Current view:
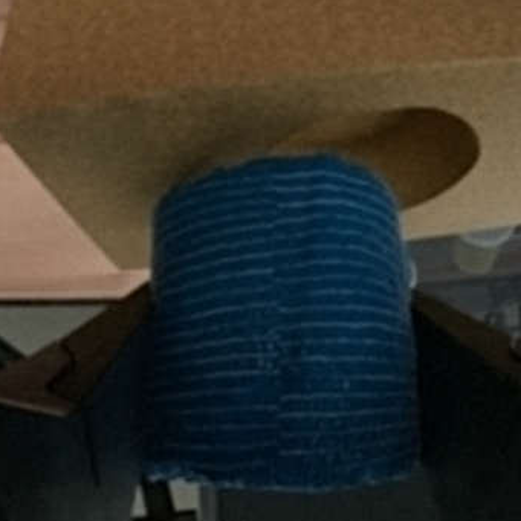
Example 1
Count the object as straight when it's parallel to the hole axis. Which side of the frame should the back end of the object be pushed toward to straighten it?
Right
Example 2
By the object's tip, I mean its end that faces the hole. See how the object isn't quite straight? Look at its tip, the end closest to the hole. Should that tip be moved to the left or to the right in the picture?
Left
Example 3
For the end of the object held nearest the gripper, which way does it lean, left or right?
left
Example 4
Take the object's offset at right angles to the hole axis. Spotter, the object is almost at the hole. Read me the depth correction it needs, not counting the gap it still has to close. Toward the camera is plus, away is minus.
-5.5 mm
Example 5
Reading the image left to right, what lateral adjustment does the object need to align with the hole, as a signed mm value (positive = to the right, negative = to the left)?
+20.4 mm
